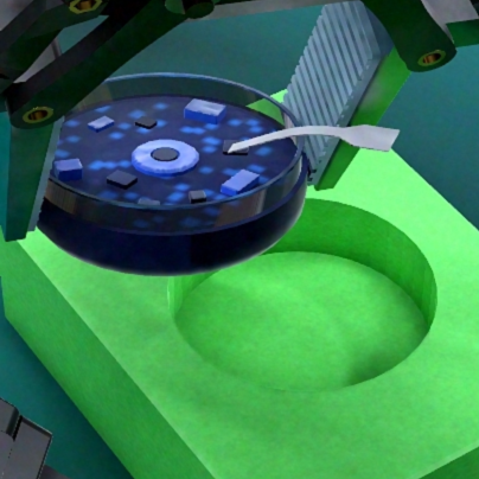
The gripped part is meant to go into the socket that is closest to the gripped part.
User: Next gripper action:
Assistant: Tilt the gripped part's rear end 12° to the near side, pivoting on its leading end. Move the gripped part 33 mm right and 6 mm to the far side. Then push it straight in.
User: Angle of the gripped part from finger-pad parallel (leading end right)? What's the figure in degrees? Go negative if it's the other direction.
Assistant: 0
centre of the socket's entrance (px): (302, 289)
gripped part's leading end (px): (165, 212)
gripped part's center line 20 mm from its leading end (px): (165, 137)
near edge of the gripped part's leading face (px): (161, 282)
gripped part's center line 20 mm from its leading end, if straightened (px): (163, 148)
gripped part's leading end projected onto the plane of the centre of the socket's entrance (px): (168, 307)
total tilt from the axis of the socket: 12°
